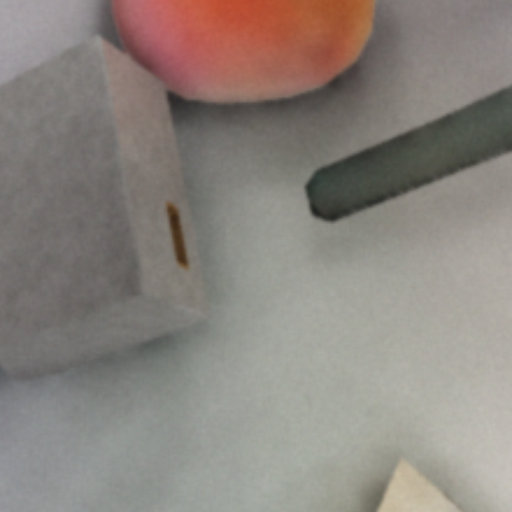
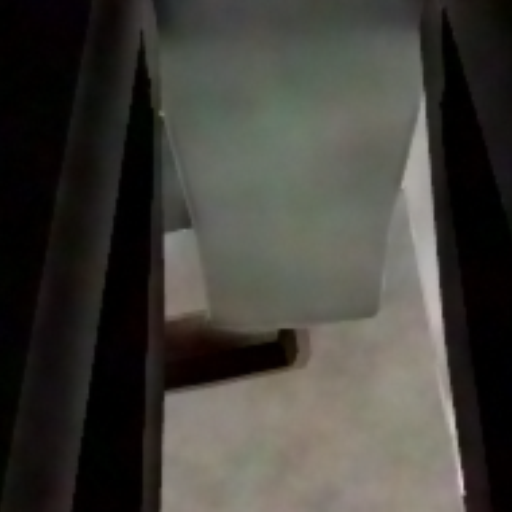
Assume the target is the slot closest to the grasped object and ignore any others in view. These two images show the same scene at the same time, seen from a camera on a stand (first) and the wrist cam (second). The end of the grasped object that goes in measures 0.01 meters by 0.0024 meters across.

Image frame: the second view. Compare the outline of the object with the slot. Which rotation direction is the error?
Clockwise
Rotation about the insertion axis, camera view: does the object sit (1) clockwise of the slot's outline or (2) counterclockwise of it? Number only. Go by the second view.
1
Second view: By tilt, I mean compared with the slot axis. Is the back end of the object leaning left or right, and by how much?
Left, 2°
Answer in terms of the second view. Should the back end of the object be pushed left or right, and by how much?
Right, 2°
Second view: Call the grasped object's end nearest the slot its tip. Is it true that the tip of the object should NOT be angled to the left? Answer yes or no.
no
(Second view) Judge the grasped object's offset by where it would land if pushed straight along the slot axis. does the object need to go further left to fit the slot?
yes
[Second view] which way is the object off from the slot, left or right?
right
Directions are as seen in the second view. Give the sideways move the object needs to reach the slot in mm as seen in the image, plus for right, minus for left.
-5.0 mm
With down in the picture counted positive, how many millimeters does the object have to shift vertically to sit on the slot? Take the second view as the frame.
-1.7 mm
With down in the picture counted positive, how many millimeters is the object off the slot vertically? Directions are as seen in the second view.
1.7 mm
